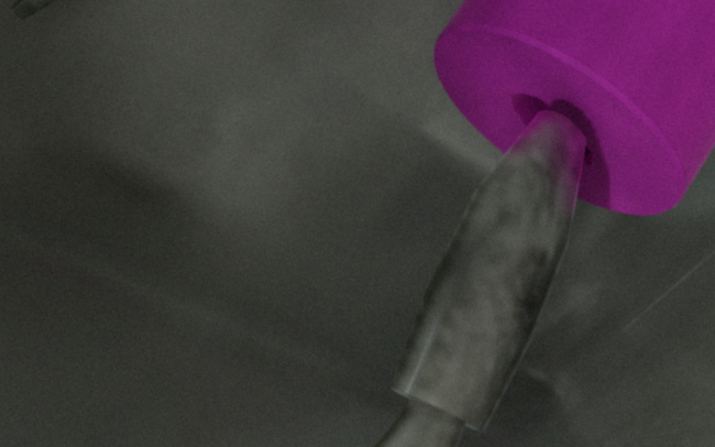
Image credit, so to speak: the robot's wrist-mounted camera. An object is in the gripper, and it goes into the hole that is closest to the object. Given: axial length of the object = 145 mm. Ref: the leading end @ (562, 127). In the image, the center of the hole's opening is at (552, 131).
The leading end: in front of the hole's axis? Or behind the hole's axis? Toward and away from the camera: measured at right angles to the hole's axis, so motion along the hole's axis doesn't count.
in front
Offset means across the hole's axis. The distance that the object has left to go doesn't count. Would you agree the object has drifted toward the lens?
Yes
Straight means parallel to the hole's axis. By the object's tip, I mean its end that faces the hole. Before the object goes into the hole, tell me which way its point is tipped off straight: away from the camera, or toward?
Away
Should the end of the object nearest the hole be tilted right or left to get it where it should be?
right
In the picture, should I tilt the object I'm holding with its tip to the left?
No
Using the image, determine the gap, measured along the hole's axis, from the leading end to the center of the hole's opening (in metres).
0.003 m
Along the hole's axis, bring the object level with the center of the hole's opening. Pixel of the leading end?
(576, 107)
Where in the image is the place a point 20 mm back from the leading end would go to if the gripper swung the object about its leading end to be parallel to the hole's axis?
(466, 274)
